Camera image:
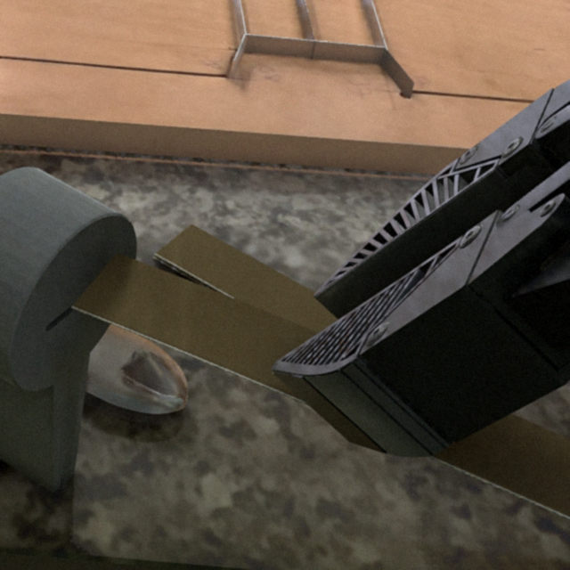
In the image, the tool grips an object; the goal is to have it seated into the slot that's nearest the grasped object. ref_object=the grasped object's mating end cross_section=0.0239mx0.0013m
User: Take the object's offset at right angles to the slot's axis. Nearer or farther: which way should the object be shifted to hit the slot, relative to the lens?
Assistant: Farther
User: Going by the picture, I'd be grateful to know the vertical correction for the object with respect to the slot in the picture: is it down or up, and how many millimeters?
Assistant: Down, 7.7 mm
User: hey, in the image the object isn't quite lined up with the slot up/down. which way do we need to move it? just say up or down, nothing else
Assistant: down
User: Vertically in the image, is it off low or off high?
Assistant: High
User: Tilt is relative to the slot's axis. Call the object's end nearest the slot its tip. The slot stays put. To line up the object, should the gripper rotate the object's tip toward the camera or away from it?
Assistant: Rotate the tip 6° away from the camera.
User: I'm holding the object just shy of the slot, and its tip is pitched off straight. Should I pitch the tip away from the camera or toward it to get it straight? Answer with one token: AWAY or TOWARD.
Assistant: AWAY
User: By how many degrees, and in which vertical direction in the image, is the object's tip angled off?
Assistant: 7° down
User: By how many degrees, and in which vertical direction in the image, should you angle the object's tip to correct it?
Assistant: 7° up
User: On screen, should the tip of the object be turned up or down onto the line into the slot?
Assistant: up
